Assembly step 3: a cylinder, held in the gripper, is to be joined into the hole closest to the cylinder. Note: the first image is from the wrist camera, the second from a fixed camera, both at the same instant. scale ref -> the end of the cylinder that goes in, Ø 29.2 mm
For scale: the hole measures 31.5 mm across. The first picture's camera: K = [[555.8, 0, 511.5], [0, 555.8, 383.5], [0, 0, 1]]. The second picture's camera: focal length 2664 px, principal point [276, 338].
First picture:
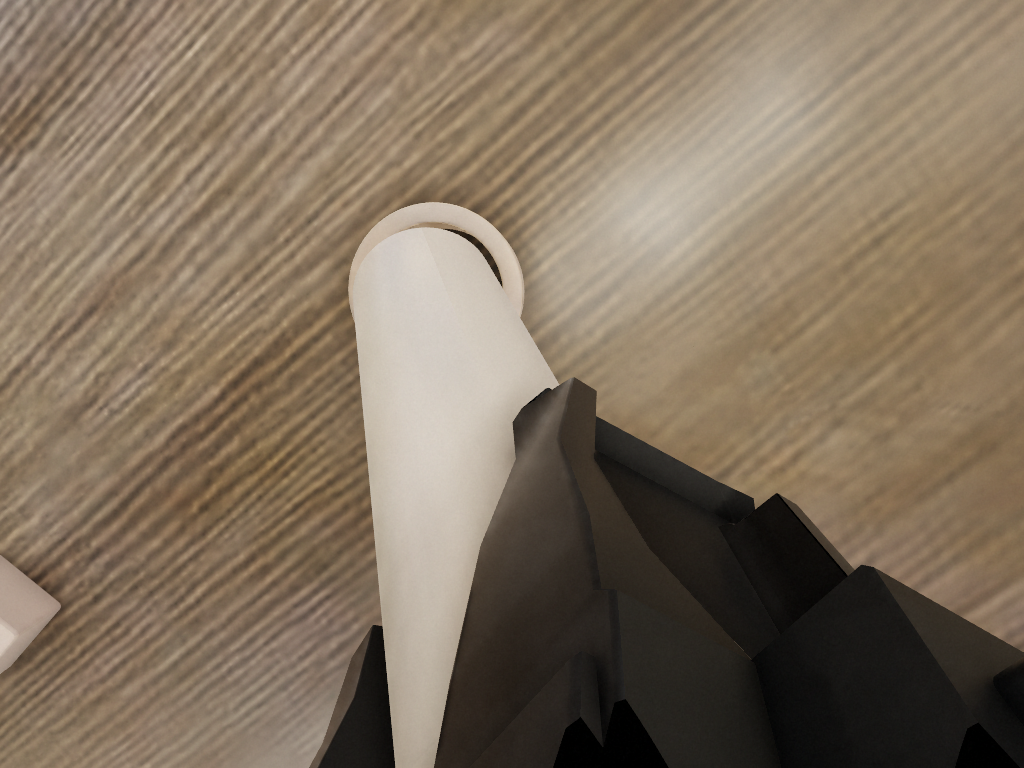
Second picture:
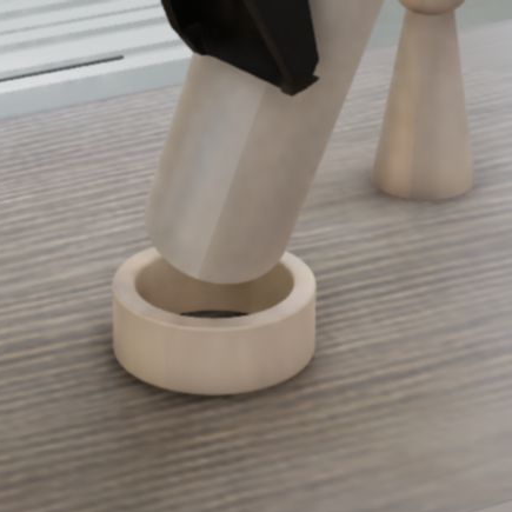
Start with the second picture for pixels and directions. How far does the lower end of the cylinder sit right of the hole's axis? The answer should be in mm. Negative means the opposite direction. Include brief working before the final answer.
Leading end at [216, 223], hole at [214, 280]
Gap along the axis ≈ 12.6 mm
Pushed straight in, it lands at [216, 280]
Its miss has a component of 2.4 px right
Scale that way ≈ 5.01 px/mm
Offset = 2.4 / 5.01 = 0.5 mm
=> +0.5

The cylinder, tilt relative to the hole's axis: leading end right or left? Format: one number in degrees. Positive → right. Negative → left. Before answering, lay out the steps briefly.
Leading end at [216, 223]
30 mm back along its center line: [248, 132]
If it were straight, that would be at [216, 82]
The difference has a component of 31.6 px right
At about 5.25 px/mm, that's 31.6 / 5.25 = 6.0 mm
Its tail end leans asin(6.0 / 30) = 12° that way, so its leading end points left
=> -12

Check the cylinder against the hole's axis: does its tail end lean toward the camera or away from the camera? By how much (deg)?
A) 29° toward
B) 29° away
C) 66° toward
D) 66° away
A
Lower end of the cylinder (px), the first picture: [425, 295]
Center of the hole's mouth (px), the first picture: [434, 293]
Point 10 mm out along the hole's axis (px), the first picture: [425, 294]
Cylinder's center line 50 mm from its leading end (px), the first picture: [476, 454]
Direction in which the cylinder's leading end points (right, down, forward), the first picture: [-0.26, -0.56, 0.79]
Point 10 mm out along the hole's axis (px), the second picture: [214, 235]
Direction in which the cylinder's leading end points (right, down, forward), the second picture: [-0.22, 0.54, 0.81]
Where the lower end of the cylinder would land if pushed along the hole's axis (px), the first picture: [436, 294]
